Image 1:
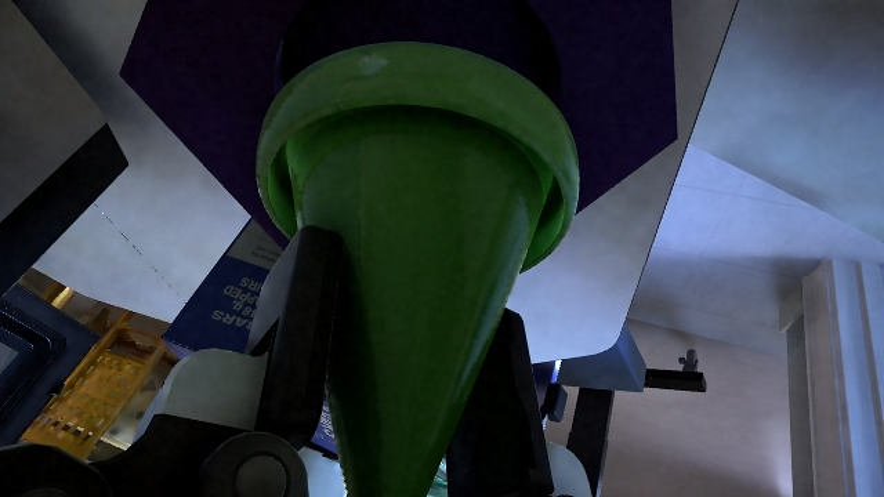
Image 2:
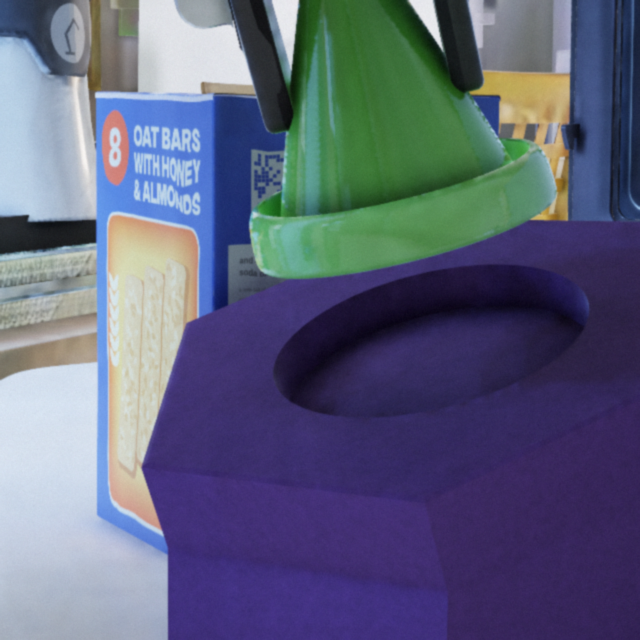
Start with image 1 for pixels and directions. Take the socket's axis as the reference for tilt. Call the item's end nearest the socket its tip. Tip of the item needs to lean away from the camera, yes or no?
Yes

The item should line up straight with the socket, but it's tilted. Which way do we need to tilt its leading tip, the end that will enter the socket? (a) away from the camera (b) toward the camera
a

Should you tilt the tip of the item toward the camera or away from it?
away

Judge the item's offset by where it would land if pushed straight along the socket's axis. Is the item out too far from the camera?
No

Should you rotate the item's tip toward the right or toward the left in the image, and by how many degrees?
Toward the left, 5°

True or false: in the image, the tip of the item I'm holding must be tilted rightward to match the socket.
False

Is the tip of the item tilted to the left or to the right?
The tip is tilted to the right.
